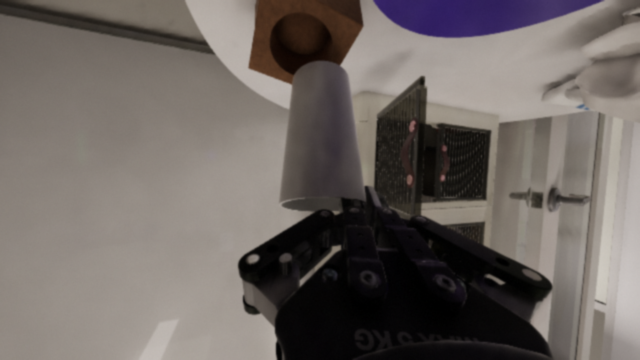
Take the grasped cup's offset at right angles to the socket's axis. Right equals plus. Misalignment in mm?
18.7 mm
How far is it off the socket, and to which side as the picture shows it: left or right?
18.7 mm to the right
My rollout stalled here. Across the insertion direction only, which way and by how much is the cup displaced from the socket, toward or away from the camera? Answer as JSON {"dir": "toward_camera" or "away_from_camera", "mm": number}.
{"dir": "away_from_camera", "mm": 12.8}
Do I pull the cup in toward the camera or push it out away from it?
Pull it in toward the camera, 12.8 mm.
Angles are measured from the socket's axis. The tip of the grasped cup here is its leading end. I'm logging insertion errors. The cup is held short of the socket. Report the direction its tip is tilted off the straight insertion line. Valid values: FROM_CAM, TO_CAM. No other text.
TO_CAM
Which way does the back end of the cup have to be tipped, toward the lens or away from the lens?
Toward the lens
